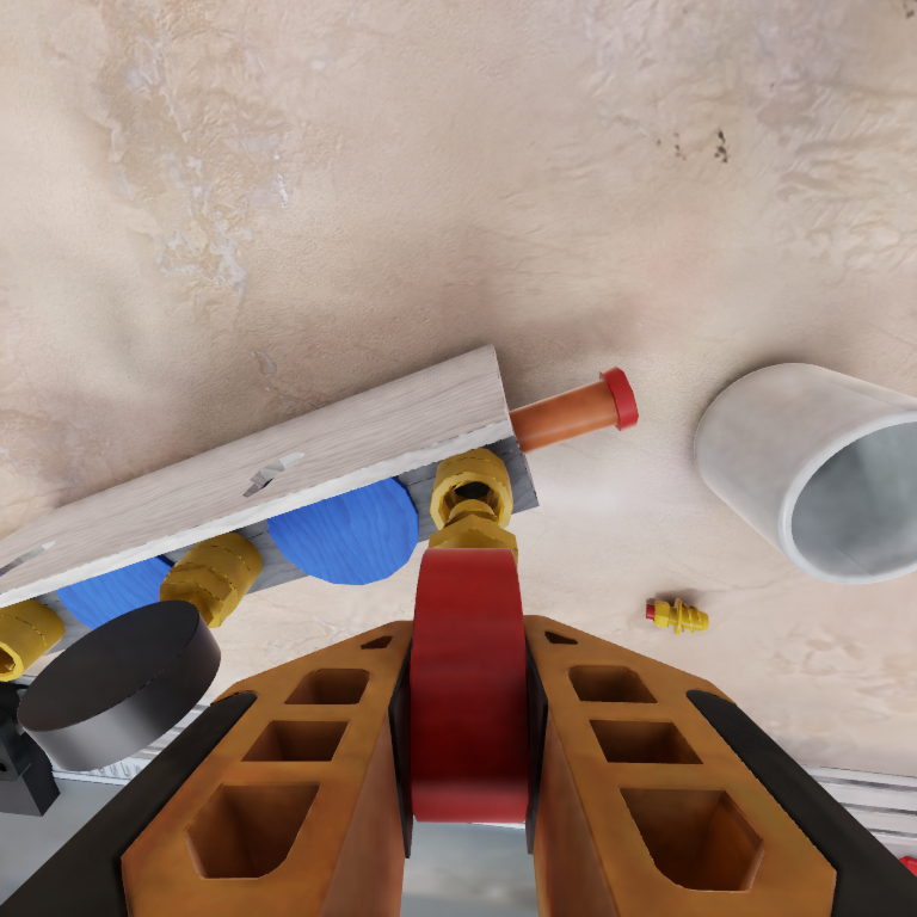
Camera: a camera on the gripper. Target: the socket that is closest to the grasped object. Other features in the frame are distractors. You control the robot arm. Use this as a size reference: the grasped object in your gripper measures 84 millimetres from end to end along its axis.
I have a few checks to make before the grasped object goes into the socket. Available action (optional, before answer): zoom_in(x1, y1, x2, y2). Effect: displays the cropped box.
zoom_in(350, 410, 580, 640)
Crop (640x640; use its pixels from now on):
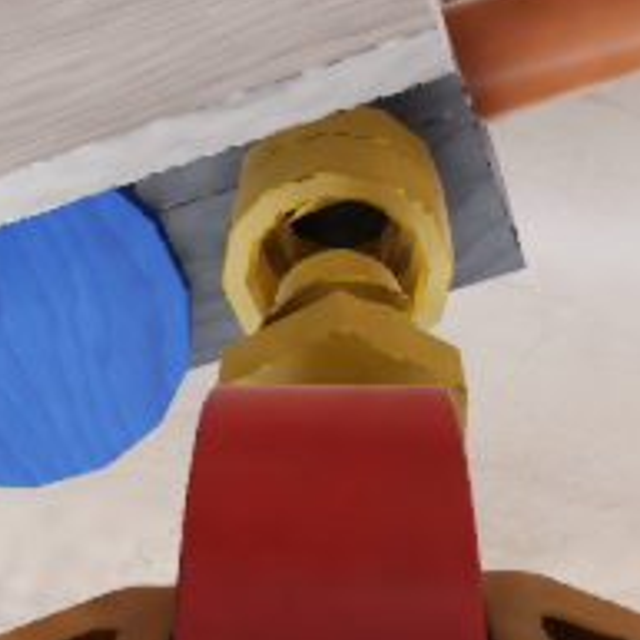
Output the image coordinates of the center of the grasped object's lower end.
[339, 297]
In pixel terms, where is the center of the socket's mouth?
[337, 276]
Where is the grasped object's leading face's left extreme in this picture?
[278, 296]
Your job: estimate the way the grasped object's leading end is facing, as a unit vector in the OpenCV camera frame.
[0.02, -0.39, 0.92]
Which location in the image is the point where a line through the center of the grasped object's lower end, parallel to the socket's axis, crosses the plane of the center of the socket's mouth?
[340, 257]
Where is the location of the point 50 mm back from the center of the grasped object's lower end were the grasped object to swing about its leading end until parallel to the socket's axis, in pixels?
[334, 626]
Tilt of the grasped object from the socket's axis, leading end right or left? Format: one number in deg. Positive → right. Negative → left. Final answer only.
-1
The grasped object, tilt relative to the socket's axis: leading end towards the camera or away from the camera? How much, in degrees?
Away, 1°
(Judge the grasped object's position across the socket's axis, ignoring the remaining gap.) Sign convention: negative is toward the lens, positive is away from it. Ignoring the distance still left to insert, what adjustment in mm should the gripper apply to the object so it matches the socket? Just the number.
2.8
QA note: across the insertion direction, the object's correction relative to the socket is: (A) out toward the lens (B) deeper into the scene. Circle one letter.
B
